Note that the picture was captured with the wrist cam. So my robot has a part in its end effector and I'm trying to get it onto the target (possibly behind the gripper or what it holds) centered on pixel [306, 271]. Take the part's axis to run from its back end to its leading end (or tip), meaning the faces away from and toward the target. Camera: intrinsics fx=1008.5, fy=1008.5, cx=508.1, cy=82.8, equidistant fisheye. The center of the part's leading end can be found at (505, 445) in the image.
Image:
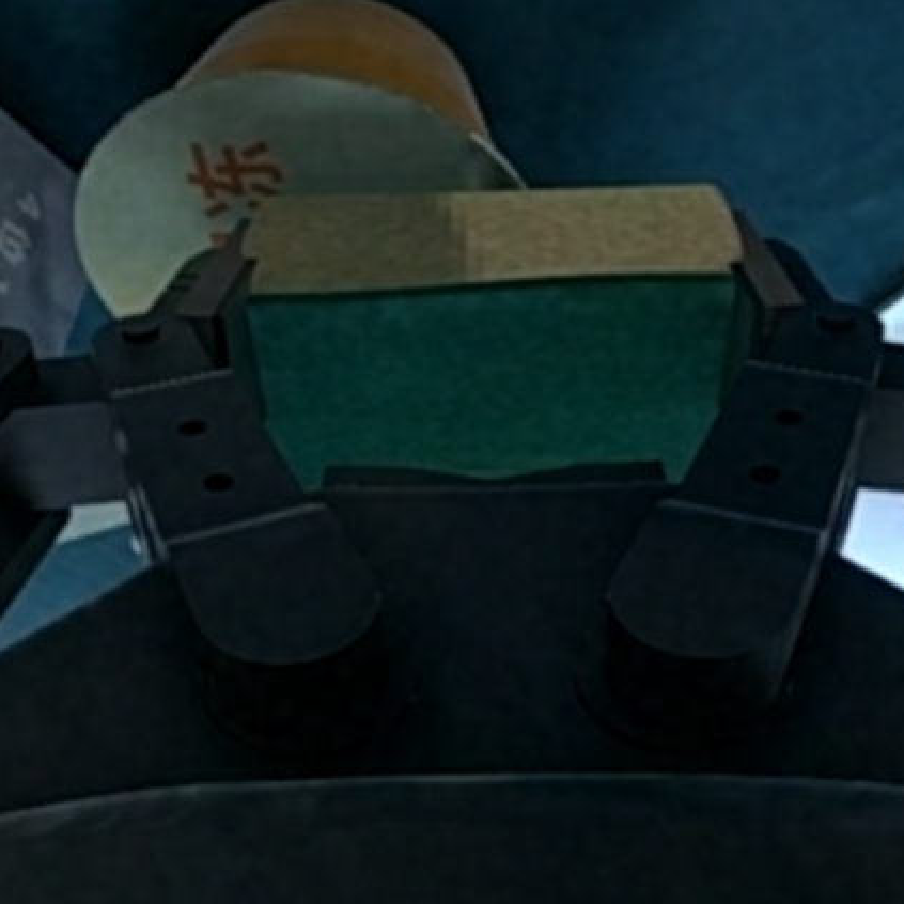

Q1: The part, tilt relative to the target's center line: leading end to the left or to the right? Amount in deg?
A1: 0 degrees
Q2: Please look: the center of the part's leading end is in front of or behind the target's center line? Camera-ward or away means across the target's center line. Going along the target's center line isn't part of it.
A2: behind
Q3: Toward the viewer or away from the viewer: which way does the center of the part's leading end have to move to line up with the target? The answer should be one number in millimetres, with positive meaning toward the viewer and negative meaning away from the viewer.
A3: 30.0
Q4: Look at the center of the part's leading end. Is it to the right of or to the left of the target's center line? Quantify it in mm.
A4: right, 36.8 mm
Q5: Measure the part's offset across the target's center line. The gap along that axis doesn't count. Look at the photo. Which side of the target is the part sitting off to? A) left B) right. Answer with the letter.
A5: B
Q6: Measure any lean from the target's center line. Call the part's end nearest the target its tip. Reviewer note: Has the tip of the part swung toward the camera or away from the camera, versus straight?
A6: The tip has swung 12° away from the camera.
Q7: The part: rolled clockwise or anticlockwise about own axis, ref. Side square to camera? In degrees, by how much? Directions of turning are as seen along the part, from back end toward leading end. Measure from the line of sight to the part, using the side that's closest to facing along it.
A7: 0 degrees
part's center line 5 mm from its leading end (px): (505, 464)
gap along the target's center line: 12.6 mm
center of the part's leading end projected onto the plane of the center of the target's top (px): (504, 390)
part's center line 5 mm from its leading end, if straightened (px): (505, 468)
